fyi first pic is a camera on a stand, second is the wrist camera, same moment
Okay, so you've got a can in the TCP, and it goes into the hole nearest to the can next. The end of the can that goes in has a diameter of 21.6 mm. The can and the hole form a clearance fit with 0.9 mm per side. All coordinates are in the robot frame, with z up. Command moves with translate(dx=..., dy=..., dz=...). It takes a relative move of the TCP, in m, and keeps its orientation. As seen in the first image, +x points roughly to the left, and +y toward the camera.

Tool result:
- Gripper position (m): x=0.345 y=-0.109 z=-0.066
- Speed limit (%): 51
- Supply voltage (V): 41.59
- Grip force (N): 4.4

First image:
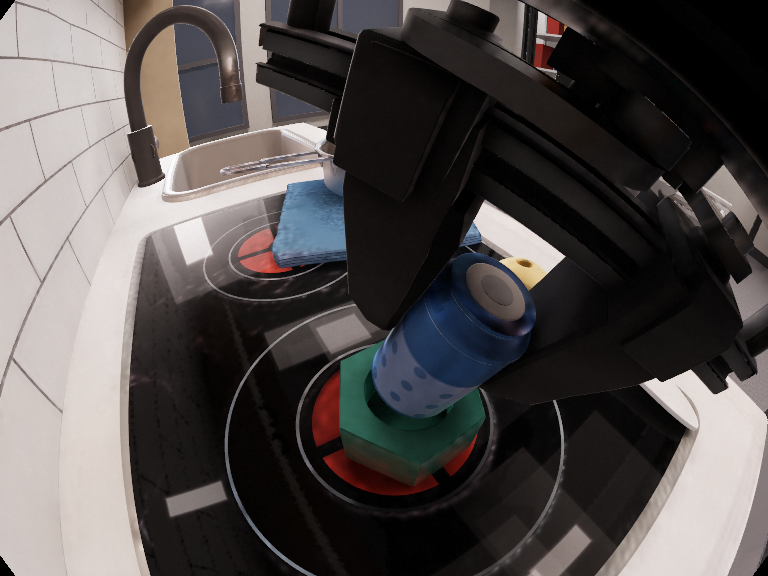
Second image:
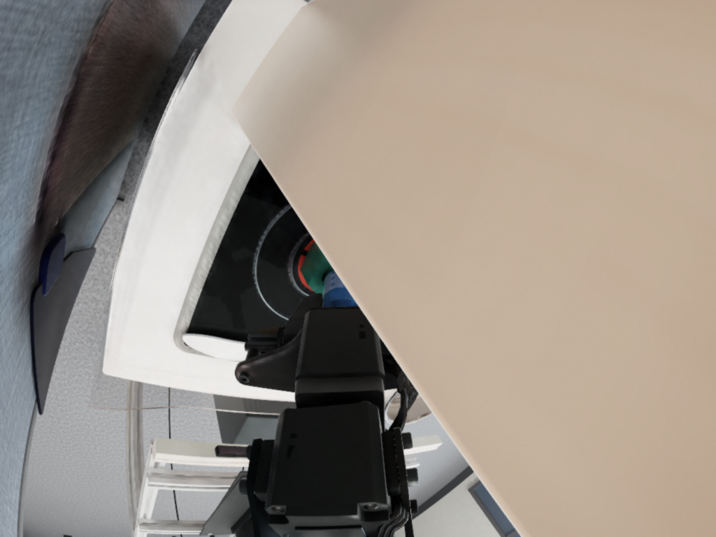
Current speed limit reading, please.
51%
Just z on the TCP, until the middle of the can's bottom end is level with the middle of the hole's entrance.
translate(dx=0.000, dy=0.000, dz=-0.005)
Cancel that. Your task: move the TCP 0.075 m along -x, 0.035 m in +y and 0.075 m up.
translate(dx=-0.075, dy=0.035, dz=0.075)
